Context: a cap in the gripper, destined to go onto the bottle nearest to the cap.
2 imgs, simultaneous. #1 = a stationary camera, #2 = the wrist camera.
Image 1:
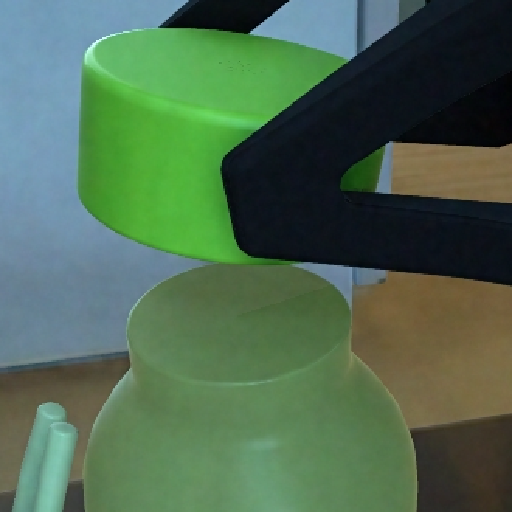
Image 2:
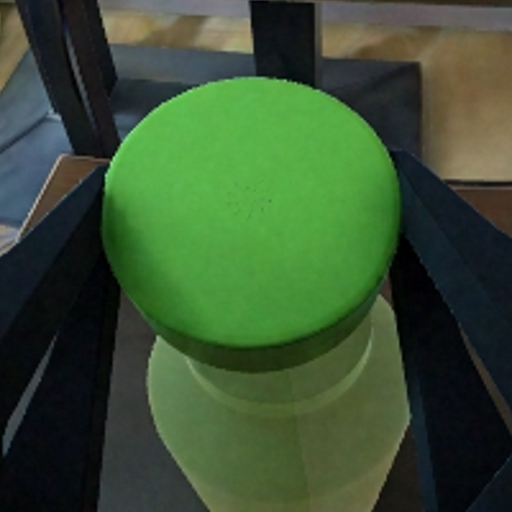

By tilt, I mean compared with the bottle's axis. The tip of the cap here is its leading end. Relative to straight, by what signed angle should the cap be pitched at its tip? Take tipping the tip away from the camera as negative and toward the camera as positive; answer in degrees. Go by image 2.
+12°
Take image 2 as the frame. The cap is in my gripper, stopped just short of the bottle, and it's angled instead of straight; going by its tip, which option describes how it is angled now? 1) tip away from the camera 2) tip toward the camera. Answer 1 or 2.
1
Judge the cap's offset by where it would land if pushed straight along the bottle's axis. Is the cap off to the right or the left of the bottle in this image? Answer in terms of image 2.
The left
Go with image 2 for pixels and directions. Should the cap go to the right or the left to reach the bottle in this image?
The right
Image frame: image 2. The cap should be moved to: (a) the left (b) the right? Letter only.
b
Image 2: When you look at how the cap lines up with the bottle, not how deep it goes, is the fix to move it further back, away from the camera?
No
